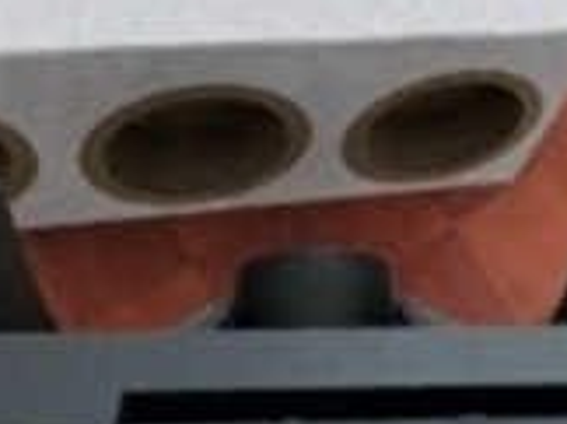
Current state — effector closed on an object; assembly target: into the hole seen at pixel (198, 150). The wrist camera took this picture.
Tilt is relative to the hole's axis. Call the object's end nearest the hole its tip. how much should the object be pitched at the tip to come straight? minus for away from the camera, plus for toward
-6°
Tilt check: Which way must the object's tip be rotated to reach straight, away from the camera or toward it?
The tip must be rotated 6° away from the camera.
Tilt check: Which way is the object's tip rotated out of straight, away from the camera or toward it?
The tip is rotated 6° toward the camera.
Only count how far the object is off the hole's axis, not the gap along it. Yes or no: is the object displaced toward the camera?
No
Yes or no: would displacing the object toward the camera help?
Yes
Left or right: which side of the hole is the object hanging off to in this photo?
right
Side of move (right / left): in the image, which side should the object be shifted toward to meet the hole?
Left
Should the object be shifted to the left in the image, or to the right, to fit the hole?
It should be shifted to the left.
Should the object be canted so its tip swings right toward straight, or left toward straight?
Left
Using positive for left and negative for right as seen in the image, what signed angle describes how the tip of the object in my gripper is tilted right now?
-10°
